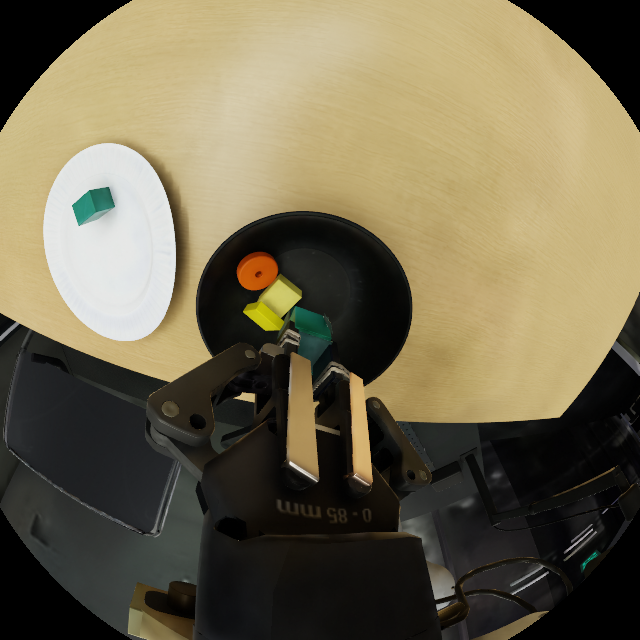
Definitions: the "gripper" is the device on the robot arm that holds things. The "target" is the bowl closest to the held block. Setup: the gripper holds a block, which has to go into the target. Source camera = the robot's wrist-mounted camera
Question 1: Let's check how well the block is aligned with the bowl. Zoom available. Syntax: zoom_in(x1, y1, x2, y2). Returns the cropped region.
zoom_in(80, 80, 450, 450)
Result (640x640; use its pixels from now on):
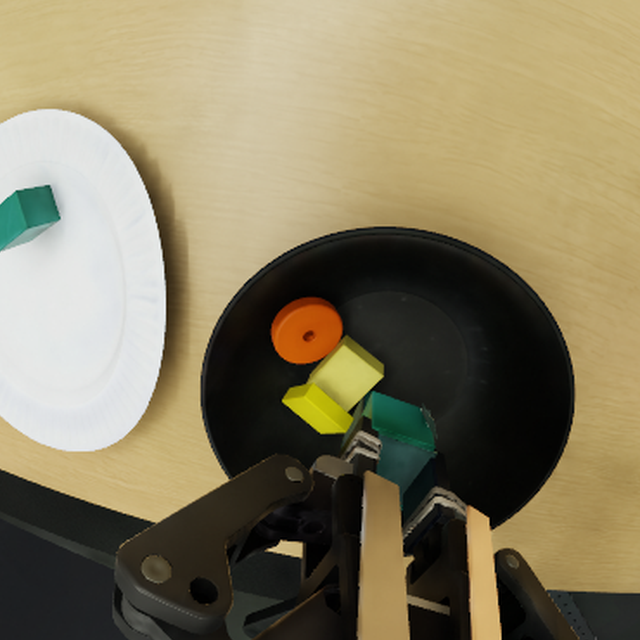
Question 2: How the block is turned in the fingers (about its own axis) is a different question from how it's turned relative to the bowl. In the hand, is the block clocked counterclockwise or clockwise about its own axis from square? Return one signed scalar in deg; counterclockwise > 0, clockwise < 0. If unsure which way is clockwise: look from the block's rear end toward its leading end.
7
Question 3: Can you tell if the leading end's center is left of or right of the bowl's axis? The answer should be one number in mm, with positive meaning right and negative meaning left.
-0.2
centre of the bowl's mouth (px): (387, 428)
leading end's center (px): (386, 431)
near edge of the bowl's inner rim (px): (394, 233)
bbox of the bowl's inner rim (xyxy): [205, 234, 569, 554]
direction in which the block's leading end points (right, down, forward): [-0.08, -0.50, 0.86]
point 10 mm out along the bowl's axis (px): (386, 441)
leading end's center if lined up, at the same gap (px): (387, 432)
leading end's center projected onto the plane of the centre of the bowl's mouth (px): (386, 427)
